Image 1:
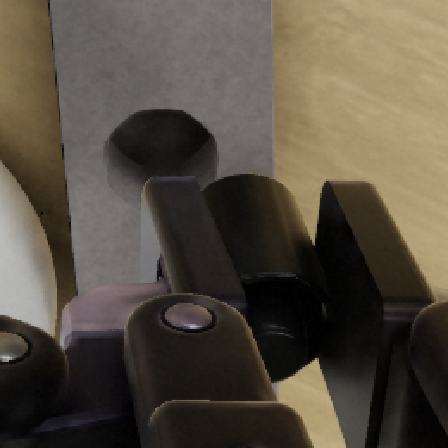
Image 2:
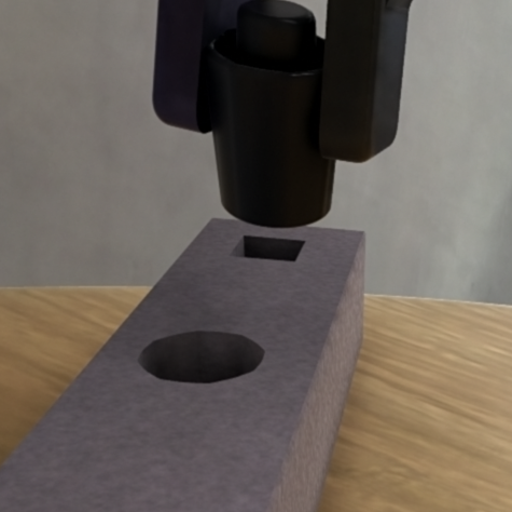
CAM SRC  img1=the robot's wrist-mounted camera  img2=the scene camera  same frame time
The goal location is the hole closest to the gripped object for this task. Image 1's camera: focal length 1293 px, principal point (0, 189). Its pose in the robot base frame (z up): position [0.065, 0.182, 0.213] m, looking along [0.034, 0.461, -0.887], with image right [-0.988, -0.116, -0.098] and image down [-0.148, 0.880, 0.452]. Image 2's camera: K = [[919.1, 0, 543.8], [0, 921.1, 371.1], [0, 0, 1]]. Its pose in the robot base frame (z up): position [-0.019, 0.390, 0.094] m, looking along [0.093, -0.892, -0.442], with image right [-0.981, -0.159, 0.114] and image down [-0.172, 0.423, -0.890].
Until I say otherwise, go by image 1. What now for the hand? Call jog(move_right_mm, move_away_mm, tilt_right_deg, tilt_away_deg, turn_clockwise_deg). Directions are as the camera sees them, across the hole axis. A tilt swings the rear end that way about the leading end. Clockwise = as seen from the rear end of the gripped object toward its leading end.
jog(-11.2, 2.1, -2, -10, 0)
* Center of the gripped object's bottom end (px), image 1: (242, 217)
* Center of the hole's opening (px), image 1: (160, 161)
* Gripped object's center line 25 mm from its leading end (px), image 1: (265, 341)
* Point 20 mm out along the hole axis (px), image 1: (162, 221)
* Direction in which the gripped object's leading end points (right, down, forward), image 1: [0.03, -0.60, 0.80]
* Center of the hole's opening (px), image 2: (202, 355)
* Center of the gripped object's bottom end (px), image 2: (276, 203)
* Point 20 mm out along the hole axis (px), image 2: (195, 232)
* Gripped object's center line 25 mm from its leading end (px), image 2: (276, 31)
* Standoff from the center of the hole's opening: 24.7 mm
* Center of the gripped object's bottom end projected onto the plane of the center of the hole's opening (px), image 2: (279, 354)
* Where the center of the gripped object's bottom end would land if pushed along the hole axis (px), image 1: (231, 143)
